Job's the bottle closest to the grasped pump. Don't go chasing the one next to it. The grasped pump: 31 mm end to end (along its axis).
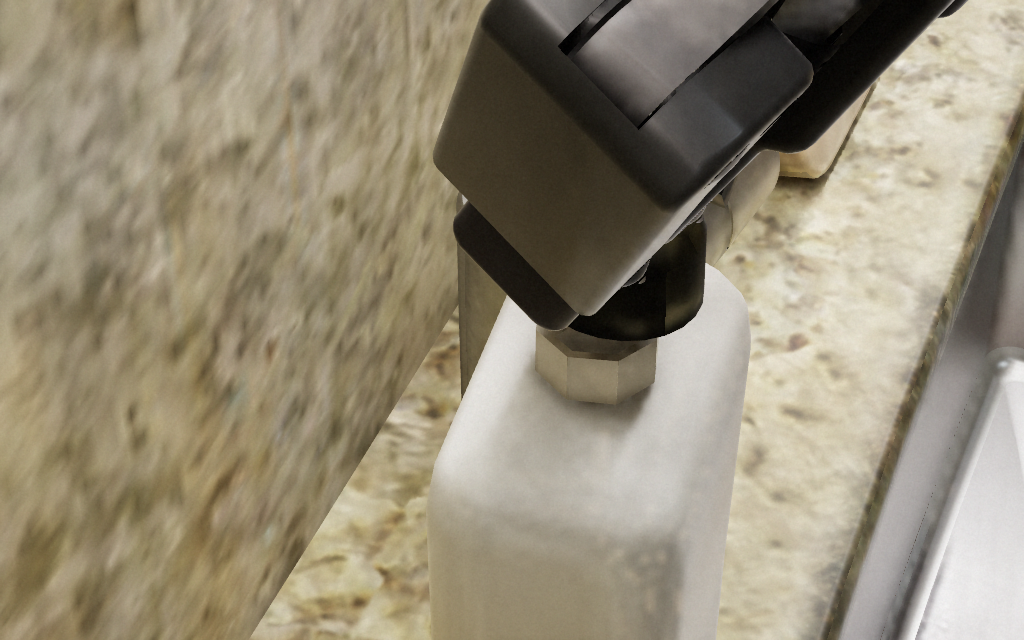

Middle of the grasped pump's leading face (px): (618, 289)
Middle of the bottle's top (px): (598, 317)
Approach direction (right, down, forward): [0.00, 0.74, 0.68]
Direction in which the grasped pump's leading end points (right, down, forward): [0.02, 0.75, 0.66]
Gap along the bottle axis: 7.0 mm
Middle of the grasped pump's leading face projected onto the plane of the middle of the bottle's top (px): (616, 323)
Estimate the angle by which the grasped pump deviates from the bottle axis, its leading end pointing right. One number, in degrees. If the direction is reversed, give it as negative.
1
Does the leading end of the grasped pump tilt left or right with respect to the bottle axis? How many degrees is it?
1° right
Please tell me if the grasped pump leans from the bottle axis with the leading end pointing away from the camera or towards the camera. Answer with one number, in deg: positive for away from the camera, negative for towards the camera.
-1
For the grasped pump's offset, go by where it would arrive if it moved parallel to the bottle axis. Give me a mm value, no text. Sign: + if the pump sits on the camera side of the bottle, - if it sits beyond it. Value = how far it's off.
1.2
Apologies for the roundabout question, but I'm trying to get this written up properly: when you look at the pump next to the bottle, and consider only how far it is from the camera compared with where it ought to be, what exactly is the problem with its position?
It's too close to the camera
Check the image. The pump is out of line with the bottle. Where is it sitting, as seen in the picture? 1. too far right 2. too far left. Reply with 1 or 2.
1
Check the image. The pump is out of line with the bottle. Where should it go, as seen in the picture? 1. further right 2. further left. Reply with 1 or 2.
2
